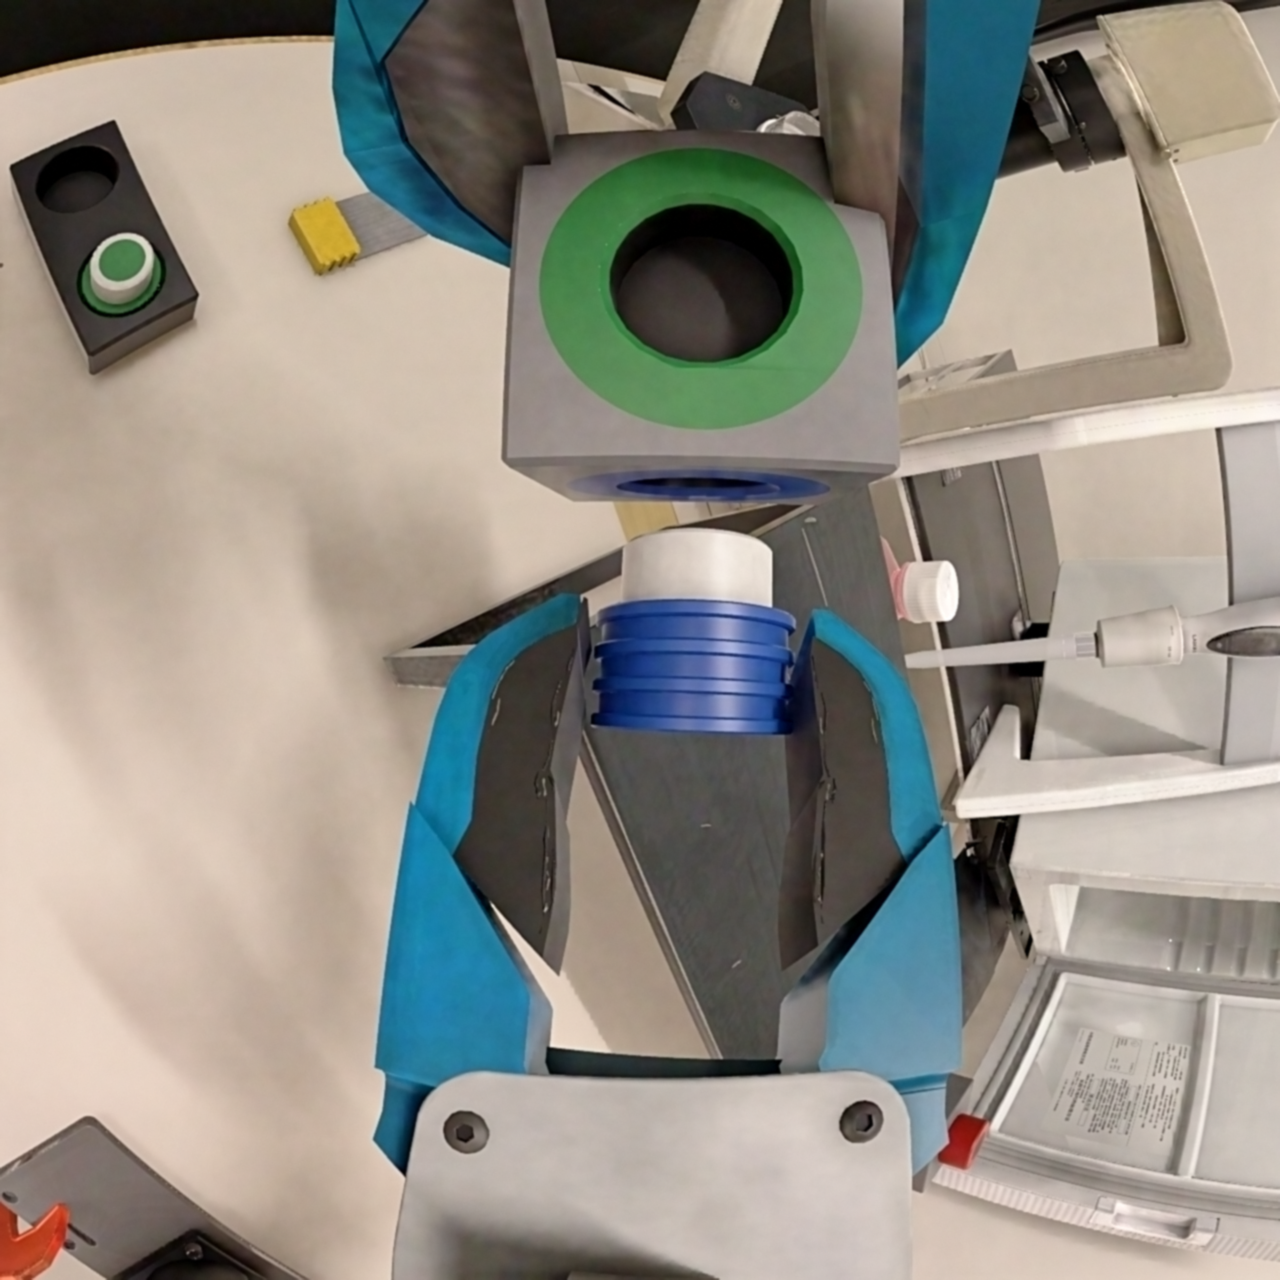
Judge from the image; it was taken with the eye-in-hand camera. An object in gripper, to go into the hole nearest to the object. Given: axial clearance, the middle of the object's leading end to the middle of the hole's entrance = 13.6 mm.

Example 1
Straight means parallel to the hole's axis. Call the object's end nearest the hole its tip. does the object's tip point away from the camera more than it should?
yes
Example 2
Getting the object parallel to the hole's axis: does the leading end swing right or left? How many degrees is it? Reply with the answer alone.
left, 0.7 degrees
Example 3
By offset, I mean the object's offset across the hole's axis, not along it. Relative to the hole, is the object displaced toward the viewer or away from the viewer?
Toward the viewer
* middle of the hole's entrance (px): x=698, y=487
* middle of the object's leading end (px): x=697, y=548
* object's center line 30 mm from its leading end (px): x=693, y=688
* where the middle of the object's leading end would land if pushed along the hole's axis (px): x=698, y=486
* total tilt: 14.0 degrees
